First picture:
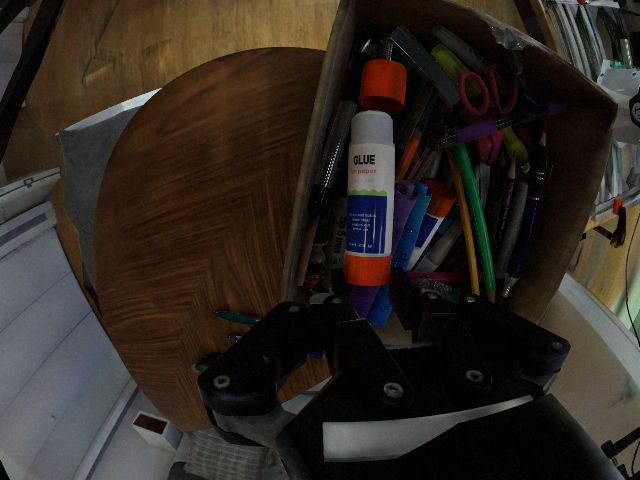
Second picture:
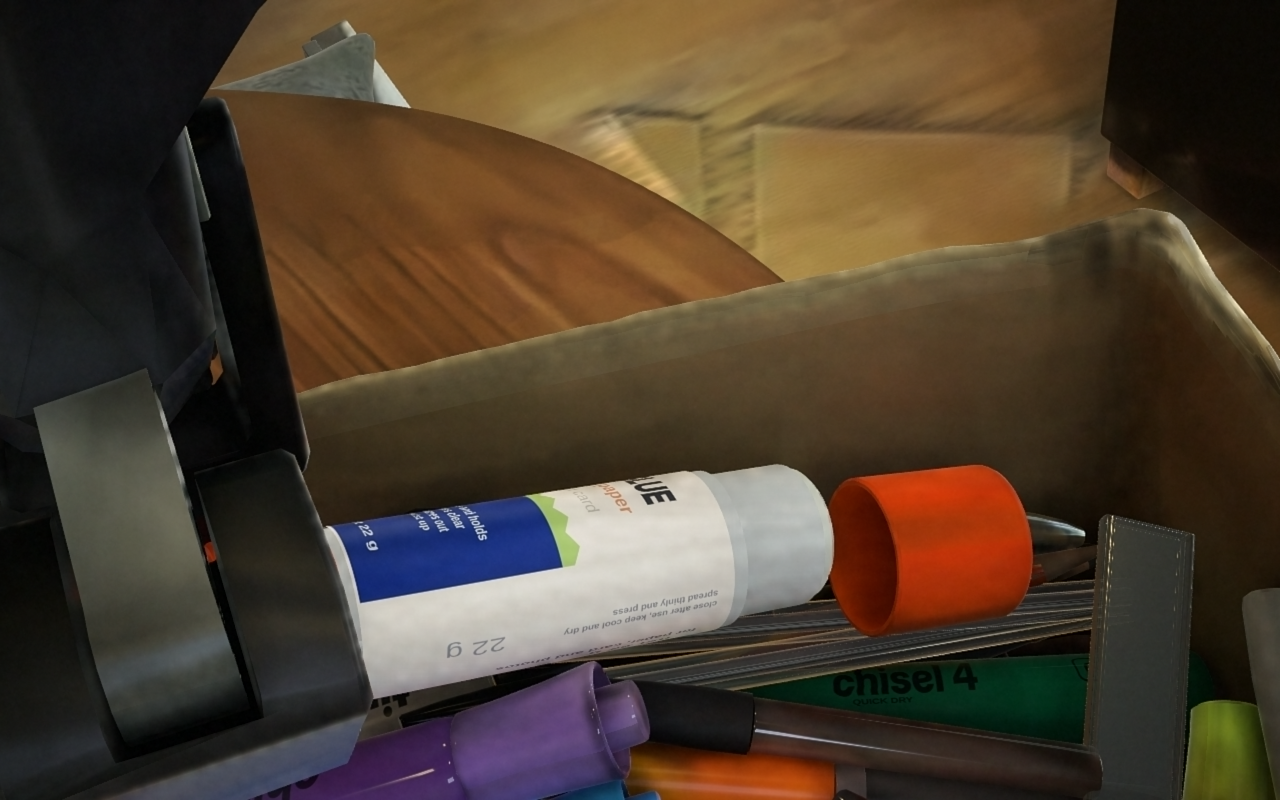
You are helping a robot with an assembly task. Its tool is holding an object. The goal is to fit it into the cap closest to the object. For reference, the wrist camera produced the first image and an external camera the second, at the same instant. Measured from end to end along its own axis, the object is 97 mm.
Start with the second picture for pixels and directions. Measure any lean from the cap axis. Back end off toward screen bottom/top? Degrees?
Toward screen bottom, 2.6°

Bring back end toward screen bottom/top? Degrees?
Toward screen top, 2.6°

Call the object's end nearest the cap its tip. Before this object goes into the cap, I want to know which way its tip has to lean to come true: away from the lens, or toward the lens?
Toward the lens

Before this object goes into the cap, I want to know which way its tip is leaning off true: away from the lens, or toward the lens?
Away from the lens

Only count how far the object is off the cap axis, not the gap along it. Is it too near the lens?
No

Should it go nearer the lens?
Yes

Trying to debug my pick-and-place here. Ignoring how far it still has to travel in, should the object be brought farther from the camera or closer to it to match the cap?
Closer

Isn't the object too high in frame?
Yes

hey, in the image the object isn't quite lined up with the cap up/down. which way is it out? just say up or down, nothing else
up
